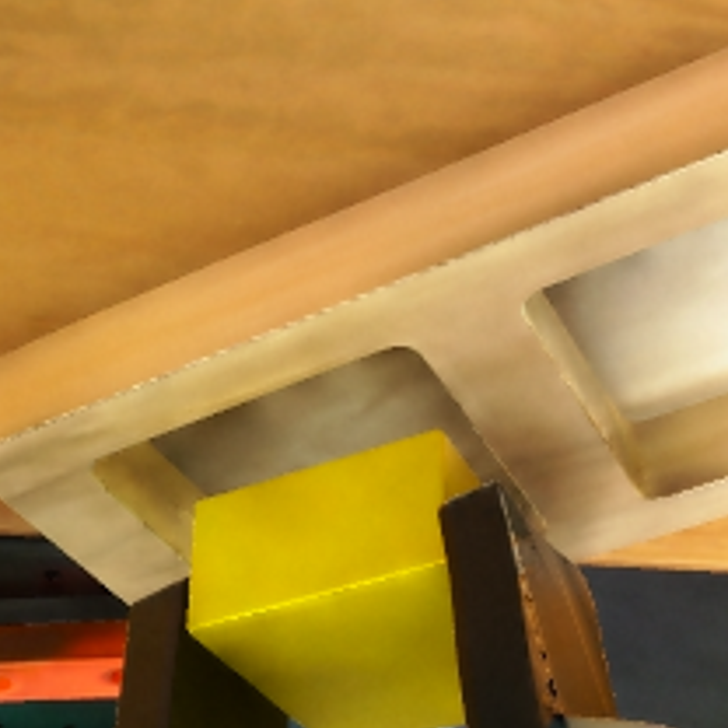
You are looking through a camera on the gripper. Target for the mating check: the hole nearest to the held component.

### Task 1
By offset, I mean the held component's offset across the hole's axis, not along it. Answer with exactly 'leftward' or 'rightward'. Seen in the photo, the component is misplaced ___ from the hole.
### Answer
rightward

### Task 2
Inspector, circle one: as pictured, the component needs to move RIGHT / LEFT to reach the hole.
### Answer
Left

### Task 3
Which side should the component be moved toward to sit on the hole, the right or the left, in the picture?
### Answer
left
